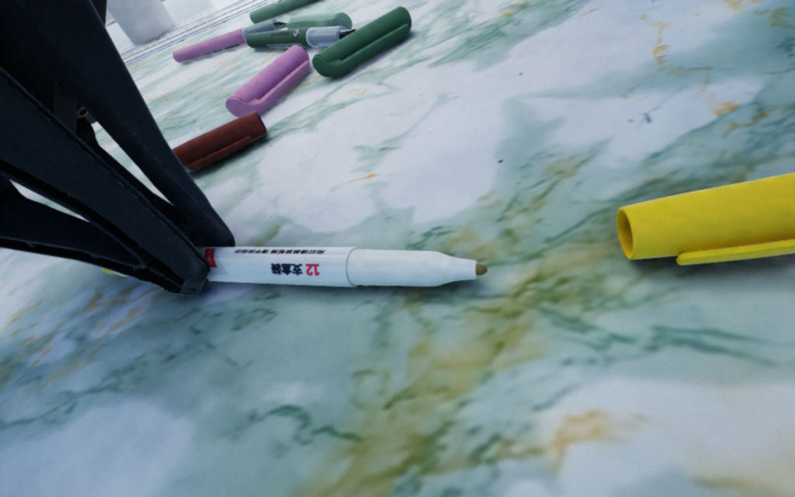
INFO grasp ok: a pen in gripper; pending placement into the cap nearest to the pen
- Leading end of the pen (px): (487, 270)
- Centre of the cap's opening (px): (624, 233)
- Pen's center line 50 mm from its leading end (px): (300, 265)
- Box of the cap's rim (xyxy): [617, 210, 633, 256]
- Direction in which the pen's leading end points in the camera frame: [0.91, 0.00, -0.41]
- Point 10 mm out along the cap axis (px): (570, 242)
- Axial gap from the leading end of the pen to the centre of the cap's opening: 2.74 cm
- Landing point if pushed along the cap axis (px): (628, 249)
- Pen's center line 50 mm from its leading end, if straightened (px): (285, 299)

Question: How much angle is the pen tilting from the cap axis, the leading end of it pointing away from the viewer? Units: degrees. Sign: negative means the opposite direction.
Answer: -8.1

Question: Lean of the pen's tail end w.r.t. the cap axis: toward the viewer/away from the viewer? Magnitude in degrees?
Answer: Away, 8.1°

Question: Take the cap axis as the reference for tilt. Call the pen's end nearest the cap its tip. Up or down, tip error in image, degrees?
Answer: Down 9.6°

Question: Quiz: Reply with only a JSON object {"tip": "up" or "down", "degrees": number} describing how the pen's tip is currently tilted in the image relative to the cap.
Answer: {"tip": "down", "degrees": 9.6}

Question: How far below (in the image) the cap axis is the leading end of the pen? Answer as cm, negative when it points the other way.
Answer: +0.32

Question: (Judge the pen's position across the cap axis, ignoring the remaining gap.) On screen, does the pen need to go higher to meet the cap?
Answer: Yes
